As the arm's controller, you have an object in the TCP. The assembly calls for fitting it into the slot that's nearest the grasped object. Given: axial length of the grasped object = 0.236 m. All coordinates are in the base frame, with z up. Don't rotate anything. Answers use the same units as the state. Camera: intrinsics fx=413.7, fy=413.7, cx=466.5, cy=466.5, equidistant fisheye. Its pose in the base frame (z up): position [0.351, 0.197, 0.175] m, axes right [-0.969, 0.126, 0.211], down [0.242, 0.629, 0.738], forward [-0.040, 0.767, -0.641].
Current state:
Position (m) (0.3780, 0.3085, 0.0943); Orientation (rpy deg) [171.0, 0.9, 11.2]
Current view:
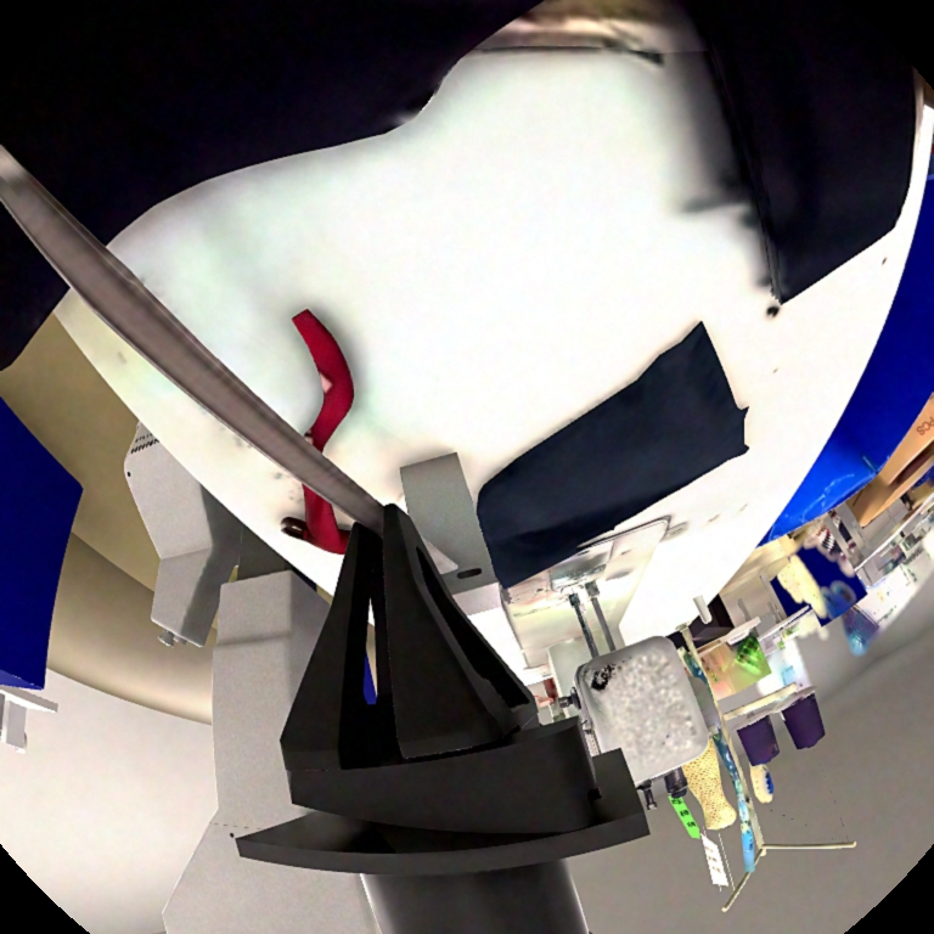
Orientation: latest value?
[171.0, 0.9, 11.2]
